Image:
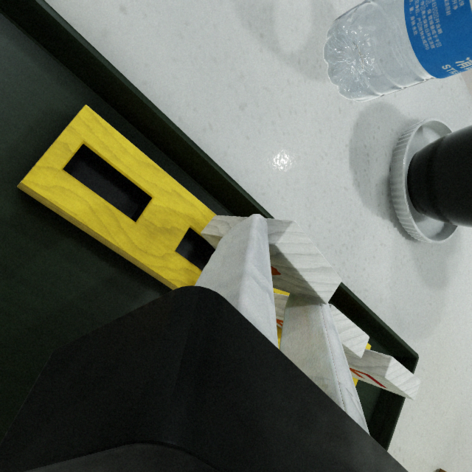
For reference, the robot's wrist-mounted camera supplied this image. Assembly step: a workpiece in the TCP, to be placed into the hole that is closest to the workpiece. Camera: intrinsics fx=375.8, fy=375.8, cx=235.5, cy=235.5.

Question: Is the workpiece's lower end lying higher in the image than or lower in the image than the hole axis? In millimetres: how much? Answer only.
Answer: Higher, 6.4 mm
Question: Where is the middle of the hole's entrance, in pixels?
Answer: [210, 259]
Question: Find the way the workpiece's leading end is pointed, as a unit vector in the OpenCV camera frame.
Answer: [-0.53, -0.08, 0.85]
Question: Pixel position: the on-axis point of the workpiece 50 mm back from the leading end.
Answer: [300, 261]
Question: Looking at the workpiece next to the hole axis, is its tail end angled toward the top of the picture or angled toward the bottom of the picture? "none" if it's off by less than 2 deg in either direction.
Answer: Down
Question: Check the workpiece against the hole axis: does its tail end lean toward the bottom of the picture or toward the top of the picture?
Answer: Down
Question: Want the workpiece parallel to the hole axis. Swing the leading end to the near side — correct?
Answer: Yes
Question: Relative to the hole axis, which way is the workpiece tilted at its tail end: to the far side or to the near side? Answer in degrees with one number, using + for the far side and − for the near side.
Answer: -2.5
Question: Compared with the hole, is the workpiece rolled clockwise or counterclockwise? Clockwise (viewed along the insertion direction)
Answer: Clockwise
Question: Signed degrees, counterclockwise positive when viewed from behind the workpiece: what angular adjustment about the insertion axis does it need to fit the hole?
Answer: +6.9
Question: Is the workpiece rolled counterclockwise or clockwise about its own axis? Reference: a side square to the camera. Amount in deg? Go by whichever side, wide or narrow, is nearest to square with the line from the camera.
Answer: Clockwise, 30.8 deg
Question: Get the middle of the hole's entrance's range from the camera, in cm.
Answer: 18.4 cm
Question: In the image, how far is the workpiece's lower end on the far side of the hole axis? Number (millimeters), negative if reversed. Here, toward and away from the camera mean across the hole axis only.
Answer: 5.0
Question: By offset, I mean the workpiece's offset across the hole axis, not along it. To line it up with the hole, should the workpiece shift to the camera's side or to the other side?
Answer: the camera's side
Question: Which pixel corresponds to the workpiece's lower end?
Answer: [230, 247]
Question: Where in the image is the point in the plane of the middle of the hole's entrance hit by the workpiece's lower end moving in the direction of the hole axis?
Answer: [220, 247]
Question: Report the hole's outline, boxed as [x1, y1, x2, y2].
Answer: [174, 225, 241, 290]
